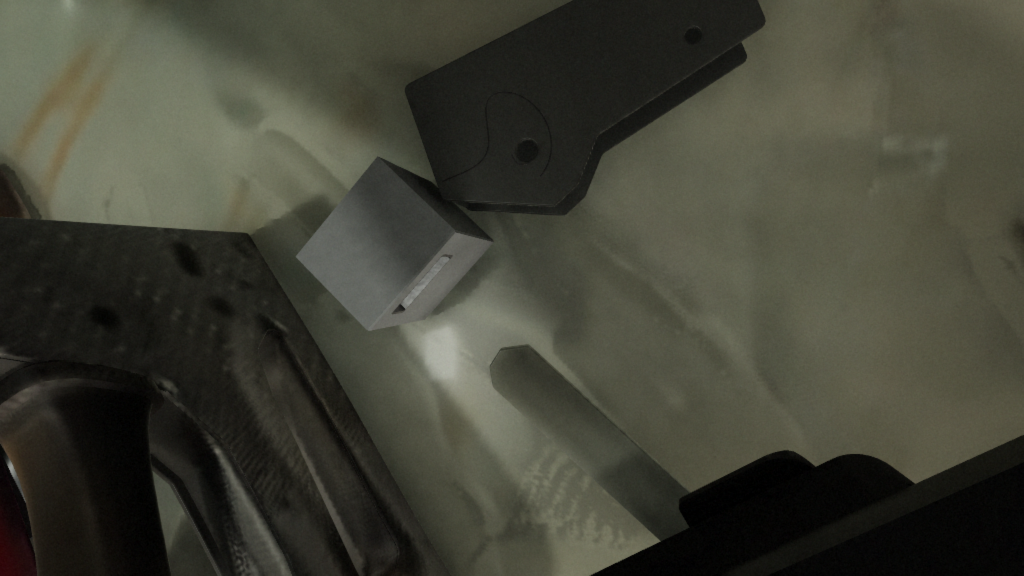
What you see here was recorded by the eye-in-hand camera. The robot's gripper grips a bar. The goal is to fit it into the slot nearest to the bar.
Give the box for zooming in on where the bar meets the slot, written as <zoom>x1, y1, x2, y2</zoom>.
<zoom>310, 166, 720, 576</zoom>
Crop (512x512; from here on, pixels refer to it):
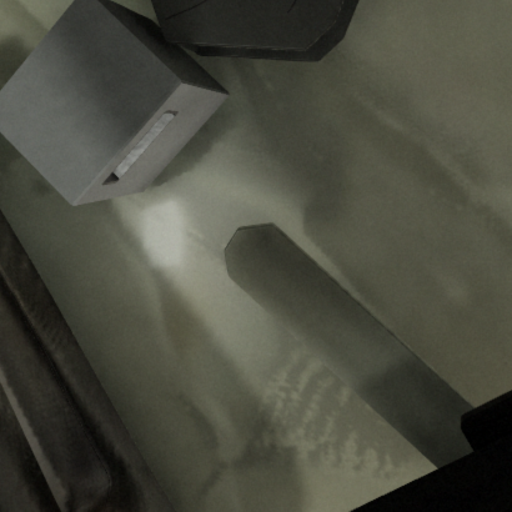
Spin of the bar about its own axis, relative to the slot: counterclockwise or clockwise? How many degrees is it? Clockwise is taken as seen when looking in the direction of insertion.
Counterclockwise, 4 deg
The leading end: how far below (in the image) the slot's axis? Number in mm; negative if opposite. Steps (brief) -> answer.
Leading end at x=232, y=234, slot at x=140, y=148
Gap along the axis ≈ 28.1 mm
Pushed straight in, it lands at x=139, y=143
Its miss has a component of 3.1 px up in the image
Scale that way ≈ 4.61 px/mm
Offset = 3.1 / 4.61 = 0.7 mm
Answer: -0.7
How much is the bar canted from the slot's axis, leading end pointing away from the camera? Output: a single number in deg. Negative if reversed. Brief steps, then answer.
If it were straight, the bar would be seen about 85° from end-on
It's seen about 93° from end-on
Its rear end leans 93 - 85 = 8° away from the camera, so its leading end points towards the camera
Answer: -8
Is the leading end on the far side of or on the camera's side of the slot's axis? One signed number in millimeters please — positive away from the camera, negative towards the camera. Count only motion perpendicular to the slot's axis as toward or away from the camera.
-3.1
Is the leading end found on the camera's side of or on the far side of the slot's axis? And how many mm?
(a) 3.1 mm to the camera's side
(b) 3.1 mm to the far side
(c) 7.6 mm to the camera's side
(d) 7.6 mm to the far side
a
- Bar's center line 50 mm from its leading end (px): x=407, y=396
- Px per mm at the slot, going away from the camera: 1.2
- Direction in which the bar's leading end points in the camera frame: [-0.73, -0.68, 0.00]
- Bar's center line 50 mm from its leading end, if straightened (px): x=410, y=410
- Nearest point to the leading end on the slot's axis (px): x=230, y=237
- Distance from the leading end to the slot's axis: 3.1 mm
